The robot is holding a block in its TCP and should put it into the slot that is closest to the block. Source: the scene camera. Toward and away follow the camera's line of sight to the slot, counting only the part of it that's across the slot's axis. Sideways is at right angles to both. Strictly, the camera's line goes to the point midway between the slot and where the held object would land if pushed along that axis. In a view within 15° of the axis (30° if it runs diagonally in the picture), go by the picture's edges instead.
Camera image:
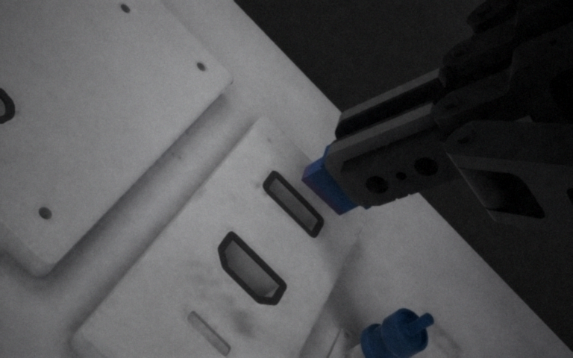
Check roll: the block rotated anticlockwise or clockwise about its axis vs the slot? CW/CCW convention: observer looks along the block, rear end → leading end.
Anticlockwise

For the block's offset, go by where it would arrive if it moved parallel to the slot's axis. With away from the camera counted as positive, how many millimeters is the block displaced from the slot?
6 mm

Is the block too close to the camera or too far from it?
Too far

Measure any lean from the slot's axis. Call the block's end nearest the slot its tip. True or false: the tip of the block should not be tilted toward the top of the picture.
True

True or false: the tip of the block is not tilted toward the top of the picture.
False

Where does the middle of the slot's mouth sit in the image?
x=294, y=203

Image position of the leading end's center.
x=322, y=191

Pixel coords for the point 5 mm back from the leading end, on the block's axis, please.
x=333, y=185

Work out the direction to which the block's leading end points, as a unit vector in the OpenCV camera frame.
[-0.68, 0.40, 0.61]

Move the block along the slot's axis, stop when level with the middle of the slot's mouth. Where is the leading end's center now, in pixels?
x=306, y=203

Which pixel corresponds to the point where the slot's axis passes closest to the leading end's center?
x=309, y=191
